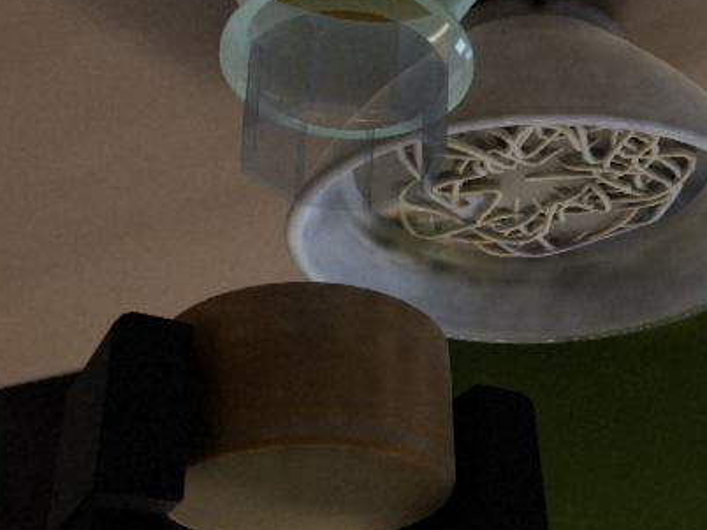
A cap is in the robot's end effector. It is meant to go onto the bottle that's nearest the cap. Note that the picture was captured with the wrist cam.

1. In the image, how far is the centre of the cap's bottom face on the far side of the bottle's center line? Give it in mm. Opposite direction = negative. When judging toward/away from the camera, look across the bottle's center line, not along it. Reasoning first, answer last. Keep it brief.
Leading end at (301, 357), bottle at (340, 162)
Gap along the axis ≈ 27.4 mm
Pushed straight on, it lands at (317, 137)
Its miss has a component of 22.7 px nearer to the camera
Scale that way ≈ 4.46 px/mm
Offset = 22.7 / 4.46 = 5.1 mm
So: -5.1
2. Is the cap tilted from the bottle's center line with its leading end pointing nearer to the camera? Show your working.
Leading end at (301, 357)
10 mm back along its center line: (303, 443)
If it were straight, that would be at (295, 447)
The difference has a component of 3.5 px nearer to the camera
At about 2.58 px/mm, that's 3.5 / 2.58 = 1.4 mm
Its rear end leans asin(1.4 / 10) = 8° that way, so its leading end points further from the camera
So: no
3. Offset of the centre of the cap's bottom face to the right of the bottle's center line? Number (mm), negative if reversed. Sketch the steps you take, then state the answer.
Leading end at (301, 357), bottle at (340, 162)
Gap along the axis ≈ 27.4 mm
Pushed straight on, it lands at (317, 137)
Its miss has a component of 24.6 px to the left
Scale that way ≈ 8.39 px/mm
Offset = 24.6 / 8.39 = 2.9 mm
So: -2.9
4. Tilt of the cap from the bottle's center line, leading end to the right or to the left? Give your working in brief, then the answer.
Leading end at (301, 357)
10 mm back along its center line: (303, 443)
If it were straight, that would be at (295, 447)
The difference has a component of 7.8 px to the right
At about 9.7 px/mm, that's 7.8 / 9.7 = 0.8 mm
Its rear end leans asin(0.8 / 10) = 5° that way, so its leading end points to the left
So: left
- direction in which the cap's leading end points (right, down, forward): [-0.05, -0.88, 0.48]
